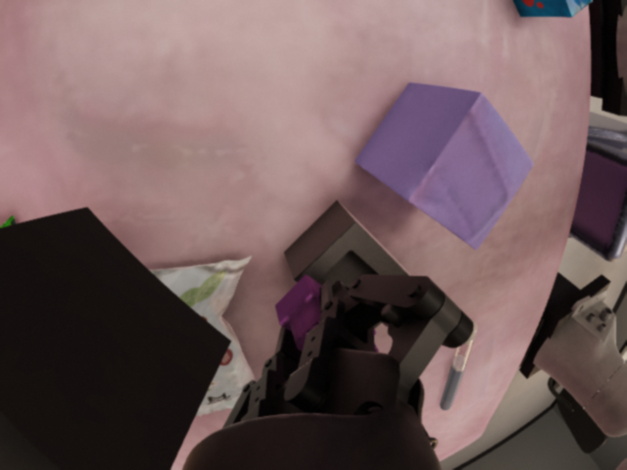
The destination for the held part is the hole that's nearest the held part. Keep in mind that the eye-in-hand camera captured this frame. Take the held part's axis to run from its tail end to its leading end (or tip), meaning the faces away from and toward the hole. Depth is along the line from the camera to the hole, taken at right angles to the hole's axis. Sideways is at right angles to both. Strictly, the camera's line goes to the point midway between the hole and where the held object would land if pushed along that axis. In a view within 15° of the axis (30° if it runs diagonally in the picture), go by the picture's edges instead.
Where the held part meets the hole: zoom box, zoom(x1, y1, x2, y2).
zoom(150, 180, 410, 440)
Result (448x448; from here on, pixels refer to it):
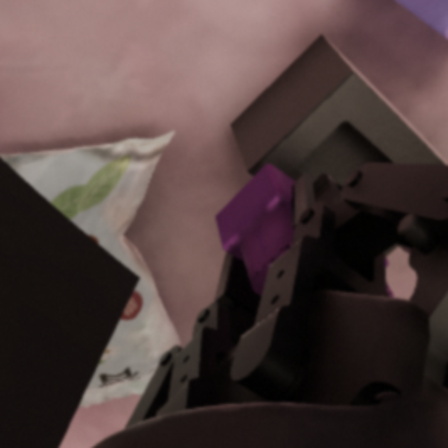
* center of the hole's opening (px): (364, 187)
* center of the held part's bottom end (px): (299, 228)
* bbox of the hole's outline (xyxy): [284, 119, 431, 242]
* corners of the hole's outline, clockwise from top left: (284, 176), (345, 119), (431, 196), (378, 242)
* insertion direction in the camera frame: [-0.26, -0.46, 0.85]
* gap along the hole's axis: 6.3 mm
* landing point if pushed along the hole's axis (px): (294, 218)
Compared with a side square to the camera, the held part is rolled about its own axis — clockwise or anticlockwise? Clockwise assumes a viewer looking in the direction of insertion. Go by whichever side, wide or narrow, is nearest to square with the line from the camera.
anticlockwise
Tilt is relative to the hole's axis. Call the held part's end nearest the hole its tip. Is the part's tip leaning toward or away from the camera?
It's leaning away from the camera.
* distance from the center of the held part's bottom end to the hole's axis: 30.5 mm
